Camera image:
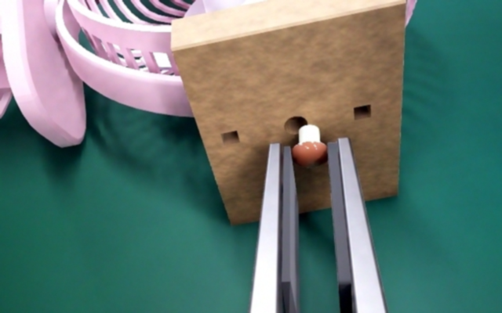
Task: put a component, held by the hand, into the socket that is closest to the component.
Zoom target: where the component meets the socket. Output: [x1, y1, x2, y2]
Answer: [240, 70, 340, 170]
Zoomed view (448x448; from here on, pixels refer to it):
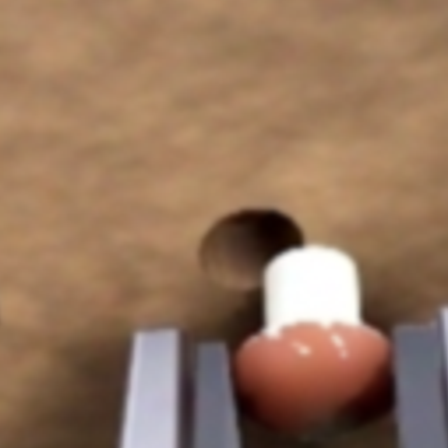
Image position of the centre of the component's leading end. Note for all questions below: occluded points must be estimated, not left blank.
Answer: (310,276)
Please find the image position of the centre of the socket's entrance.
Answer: (251,249)
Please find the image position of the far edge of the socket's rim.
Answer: (261,287)
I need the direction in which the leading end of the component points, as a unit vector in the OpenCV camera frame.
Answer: [0.03, -0.80, 0.59]
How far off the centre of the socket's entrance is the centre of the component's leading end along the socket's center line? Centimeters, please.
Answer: 0.09 cm
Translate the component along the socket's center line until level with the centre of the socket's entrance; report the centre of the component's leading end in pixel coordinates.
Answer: (308,268)
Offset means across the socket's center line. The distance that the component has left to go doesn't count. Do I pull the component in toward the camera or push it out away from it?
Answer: Pull it in toward the camera, 3.2 mm.
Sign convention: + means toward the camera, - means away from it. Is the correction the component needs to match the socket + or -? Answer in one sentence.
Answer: The correction is +.
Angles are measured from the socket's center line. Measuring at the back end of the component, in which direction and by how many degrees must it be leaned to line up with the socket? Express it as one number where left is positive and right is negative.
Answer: -8.7°
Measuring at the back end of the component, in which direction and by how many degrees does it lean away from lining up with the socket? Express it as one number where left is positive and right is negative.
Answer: +8.7°
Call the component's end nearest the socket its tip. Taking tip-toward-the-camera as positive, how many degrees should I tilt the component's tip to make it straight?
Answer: -7.0 degrees
